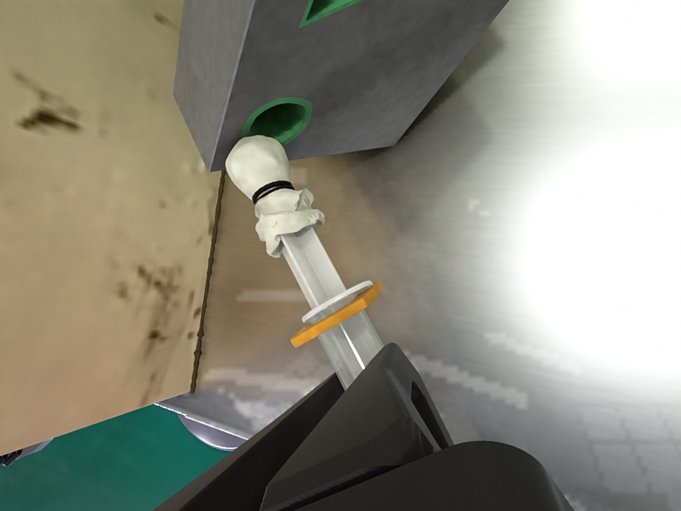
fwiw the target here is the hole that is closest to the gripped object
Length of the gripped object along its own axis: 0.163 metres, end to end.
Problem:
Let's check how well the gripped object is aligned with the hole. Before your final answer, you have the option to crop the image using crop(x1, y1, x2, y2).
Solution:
crop(150, 50, 420, 320)
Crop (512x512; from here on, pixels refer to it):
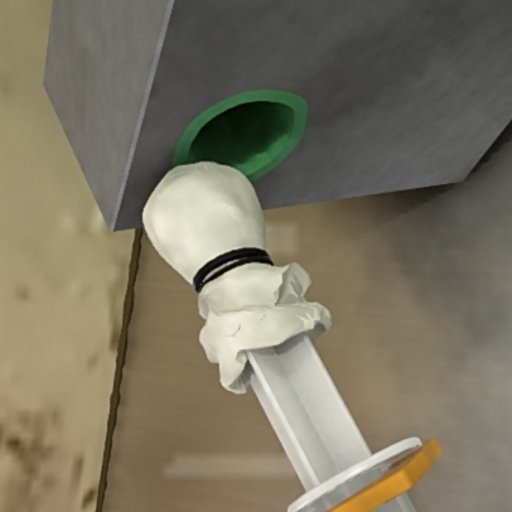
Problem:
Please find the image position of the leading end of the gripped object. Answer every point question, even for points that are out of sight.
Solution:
(185, 179)
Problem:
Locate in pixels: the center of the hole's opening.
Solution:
(243, 142)
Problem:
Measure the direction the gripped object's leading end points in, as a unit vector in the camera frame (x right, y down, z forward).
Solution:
[-0.47, -0.86, 0.19]
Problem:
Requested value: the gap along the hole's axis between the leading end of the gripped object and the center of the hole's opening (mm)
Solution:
1.6
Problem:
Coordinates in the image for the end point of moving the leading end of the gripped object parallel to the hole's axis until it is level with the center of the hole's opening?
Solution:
(182, 171)
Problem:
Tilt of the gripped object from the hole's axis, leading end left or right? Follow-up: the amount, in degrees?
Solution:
1.3 deg left
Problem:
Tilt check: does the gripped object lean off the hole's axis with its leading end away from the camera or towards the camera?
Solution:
towards
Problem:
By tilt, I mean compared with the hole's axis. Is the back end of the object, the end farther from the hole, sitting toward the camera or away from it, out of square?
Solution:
Away from it
